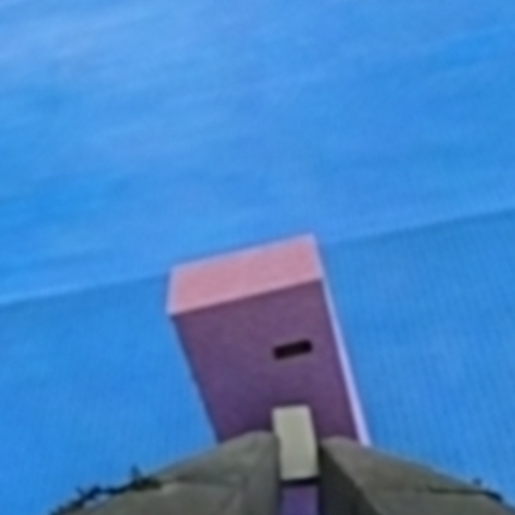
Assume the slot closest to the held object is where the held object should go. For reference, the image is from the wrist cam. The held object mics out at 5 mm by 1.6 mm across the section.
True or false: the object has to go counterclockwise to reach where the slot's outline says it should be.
True.
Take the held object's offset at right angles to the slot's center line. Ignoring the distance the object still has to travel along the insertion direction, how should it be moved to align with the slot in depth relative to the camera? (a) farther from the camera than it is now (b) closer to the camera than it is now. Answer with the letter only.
b
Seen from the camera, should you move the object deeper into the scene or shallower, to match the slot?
Shallower
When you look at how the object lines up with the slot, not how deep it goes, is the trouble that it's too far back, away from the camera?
Yes
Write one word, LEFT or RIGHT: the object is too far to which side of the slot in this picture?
LEFT
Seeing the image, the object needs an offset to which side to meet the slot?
The right
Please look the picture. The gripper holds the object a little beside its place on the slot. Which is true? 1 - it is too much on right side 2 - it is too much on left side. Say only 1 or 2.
2
